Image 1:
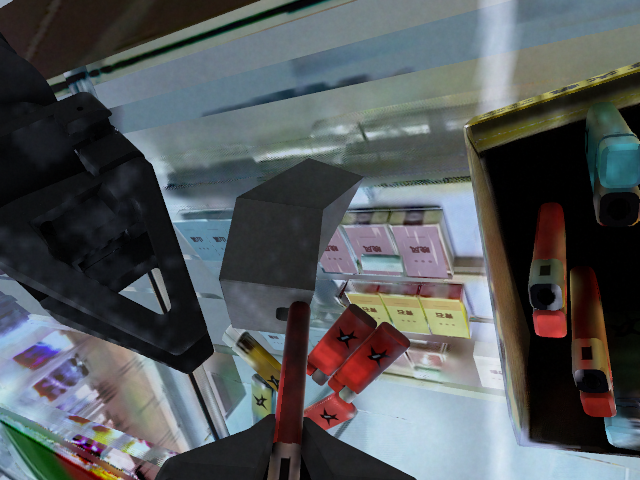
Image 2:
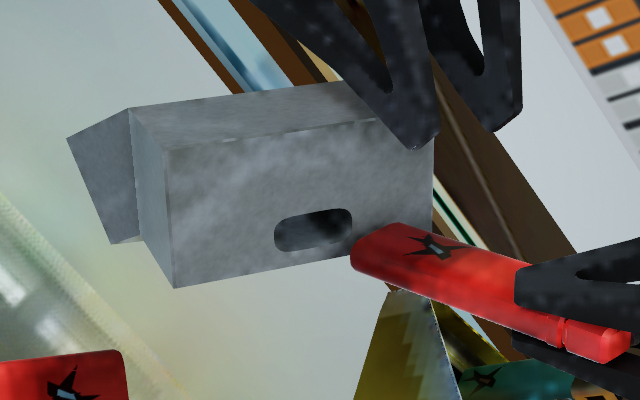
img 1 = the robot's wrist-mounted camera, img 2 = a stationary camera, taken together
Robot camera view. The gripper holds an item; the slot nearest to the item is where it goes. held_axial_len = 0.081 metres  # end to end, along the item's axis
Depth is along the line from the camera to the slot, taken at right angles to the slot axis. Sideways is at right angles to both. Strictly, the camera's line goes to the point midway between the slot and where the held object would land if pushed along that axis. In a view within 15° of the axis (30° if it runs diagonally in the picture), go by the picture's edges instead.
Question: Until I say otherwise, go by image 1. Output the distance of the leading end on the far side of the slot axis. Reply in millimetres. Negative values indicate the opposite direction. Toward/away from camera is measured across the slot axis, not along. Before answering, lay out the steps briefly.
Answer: Image 1: leading end at (298, 316), slot at (286, 314)
Image 2: leading end at (373, 244), slot at (313, 230)
Let g be the gap along the axis, d the offset away from image 1's camera, and s the offset to the right in image 1
s ≈ 6.1 mm
In image 1 it looks 0.2 mm out along the axis: 0.96 g + 0.28 d = 0.2
In image 2 it looks -9.1 mm across the axis (down is positive): 0.78 d + 0.62 s = -9.1
Solving: g = 5.0 mm, d = -16.5 mm
Final answer: -16.5

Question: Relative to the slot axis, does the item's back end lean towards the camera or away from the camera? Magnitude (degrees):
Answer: 25° towards

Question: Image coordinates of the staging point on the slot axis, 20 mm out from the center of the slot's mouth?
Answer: (281, 354)

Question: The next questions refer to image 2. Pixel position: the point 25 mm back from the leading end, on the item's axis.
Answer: (444, 269)

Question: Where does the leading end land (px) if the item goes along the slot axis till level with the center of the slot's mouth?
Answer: (366, 238)

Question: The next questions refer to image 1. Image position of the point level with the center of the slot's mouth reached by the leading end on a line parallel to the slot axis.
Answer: (300, 306)

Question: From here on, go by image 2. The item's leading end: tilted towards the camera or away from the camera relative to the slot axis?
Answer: towards

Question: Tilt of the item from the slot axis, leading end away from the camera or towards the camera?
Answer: towards
